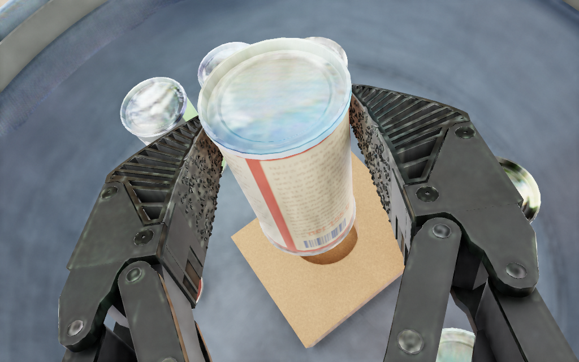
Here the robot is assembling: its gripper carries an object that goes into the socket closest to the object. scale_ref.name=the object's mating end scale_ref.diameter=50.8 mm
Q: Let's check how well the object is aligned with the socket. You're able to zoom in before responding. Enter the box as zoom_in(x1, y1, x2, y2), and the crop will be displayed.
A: zoom_in(130, 12, 480, 362)
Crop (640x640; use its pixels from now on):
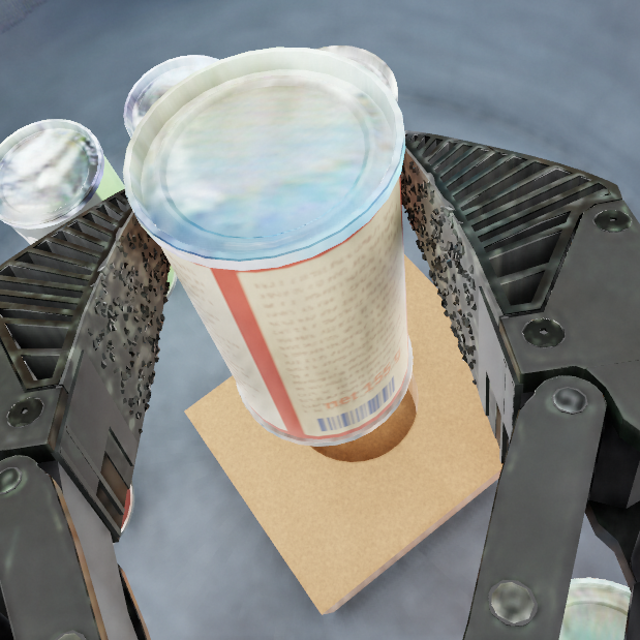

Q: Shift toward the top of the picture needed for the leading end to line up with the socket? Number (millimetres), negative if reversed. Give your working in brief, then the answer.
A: Leading end at [322, 361], socket at [352, 396]
Gap along the axis ≈ 81.3 mm
Pushed straight in, it lands at [344, 426]
Its miss has a component of 30.0 px toward the bottom of the picture
Scale that way ≈ 2.45 px/mm
Offset = 30.0 / 2.45 = 12.2 mm
=> 12.2

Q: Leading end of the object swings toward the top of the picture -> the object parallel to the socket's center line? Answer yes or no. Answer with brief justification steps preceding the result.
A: Leading end at [322, 361]
50 mm back along its center line: [294, 262]
If it were straight, that would be at [298, 289]
The difference has a component of 28.4 px toward the top of the picture
At about 4.05 px/mm, that's 28.4 / 4.05 = 7.0 mm
Its top leans asin(7.0 / 50) = 8° that way, so its leading end points toward the bottom of the picture
=> Yes

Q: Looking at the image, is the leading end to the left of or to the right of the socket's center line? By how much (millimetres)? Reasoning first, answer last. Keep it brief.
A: Leading end at [322, 361], socket at [352, 396]
Gap along the axis ≈ 81.3 mm
Pushed straight in, it lands at [344, 426]
Its miss has a component of 8.8 px left
Scale that way ≈ 2.51 px/mm
Offset = 8.8 / 2.51 = 3.5 mm
=> 3.5 mm left
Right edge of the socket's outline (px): [418, 393]
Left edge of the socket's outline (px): [288, 399]
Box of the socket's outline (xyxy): [288, 336, 418, 461]
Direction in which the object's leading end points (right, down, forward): [0.17, 0.51, 0.84]
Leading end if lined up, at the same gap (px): [333, 321]
